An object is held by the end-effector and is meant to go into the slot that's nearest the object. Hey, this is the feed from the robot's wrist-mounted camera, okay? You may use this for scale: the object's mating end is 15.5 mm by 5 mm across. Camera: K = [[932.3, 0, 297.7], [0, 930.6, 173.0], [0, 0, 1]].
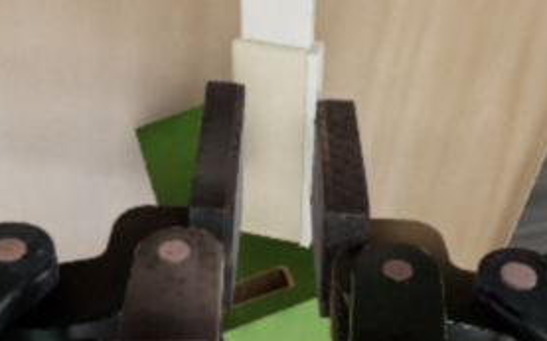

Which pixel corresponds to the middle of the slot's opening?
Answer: x=250, y=289
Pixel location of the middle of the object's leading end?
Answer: x=274, y=232
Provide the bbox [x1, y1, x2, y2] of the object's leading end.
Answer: [235, 218, 314, 247]
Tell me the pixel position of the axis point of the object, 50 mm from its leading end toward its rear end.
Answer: x=276, y=6
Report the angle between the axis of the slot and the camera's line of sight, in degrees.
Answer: 41°
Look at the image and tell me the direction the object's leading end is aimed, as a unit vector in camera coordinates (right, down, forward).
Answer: [-0.02, 0.78, 0.62]
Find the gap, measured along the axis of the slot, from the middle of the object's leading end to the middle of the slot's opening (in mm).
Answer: 18.4 mm
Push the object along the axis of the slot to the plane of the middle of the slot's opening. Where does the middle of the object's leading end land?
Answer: x=292, y=290
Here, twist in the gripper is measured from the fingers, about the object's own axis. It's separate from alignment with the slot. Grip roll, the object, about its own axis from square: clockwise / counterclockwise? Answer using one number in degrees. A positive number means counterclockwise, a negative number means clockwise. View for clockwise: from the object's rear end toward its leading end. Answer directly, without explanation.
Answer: -15
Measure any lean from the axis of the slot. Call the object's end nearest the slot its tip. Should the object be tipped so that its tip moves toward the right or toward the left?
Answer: Its tip should move toward the right.
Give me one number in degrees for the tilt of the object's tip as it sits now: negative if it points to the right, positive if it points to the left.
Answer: +13°
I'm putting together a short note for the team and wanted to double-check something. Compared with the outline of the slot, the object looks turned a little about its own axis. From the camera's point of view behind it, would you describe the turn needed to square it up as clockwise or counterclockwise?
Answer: Counterclockwise
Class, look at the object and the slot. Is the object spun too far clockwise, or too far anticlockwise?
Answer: clockwise
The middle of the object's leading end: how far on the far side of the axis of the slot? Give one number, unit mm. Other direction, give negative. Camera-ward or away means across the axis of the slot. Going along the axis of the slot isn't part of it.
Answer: -4.0
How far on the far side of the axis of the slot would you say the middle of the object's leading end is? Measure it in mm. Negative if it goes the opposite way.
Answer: -4.0
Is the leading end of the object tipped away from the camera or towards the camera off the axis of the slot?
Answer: Towards
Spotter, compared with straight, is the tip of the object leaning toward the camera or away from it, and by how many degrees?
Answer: Toward the camera, 2°
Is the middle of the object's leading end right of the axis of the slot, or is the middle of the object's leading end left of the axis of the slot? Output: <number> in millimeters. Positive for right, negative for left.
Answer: 8.5
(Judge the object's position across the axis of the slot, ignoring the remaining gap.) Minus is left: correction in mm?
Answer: -8.5 mm
